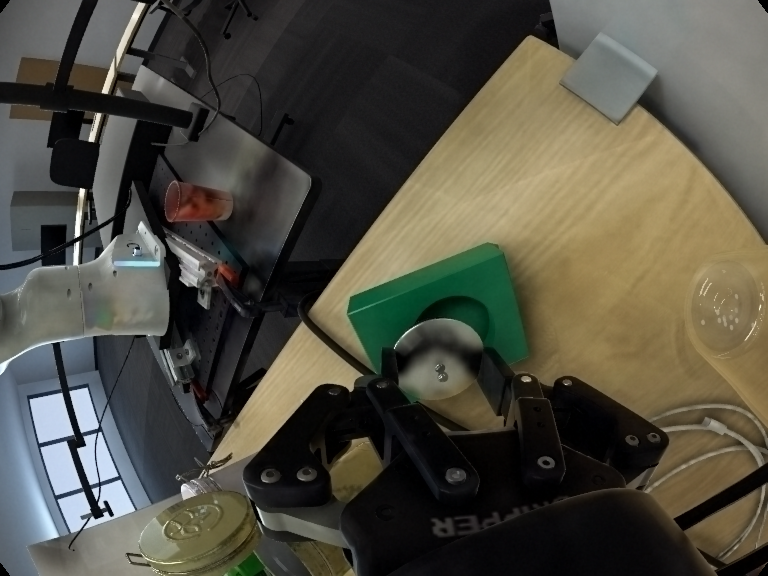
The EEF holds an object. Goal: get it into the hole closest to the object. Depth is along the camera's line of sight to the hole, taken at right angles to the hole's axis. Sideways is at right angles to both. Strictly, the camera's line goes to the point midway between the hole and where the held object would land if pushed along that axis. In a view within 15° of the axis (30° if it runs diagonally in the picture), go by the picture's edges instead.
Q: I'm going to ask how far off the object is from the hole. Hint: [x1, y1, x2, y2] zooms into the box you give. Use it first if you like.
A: [300, 230, 520, 450]
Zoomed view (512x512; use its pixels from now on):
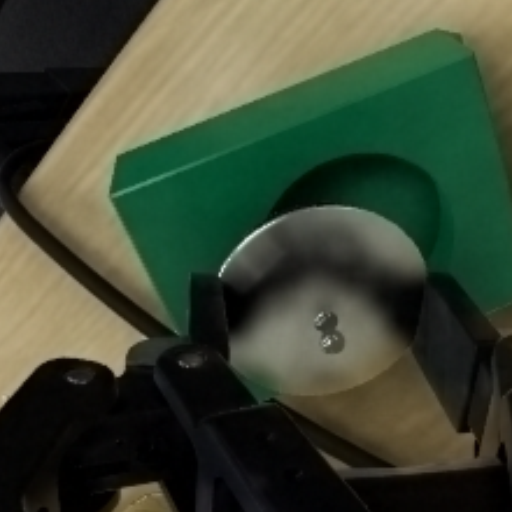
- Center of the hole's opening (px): (359, 247)
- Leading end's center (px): (316, 290)
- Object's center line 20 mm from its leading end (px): (331, 337)
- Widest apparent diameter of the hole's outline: 201 px
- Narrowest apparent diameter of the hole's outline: 172 px
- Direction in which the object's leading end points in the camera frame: [-0.02, -0.32, 0.95]
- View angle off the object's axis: 32°
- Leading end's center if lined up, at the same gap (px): (381, 294)
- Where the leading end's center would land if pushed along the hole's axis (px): (300, 243)
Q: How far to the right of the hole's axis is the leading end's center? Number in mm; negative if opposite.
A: -14
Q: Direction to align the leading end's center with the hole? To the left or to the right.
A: Right
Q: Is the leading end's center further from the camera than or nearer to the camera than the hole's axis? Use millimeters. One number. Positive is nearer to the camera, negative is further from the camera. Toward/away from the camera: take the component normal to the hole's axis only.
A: +8
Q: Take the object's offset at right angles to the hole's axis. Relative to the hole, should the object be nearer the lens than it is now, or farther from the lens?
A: Farther
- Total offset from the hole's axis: 16 mm
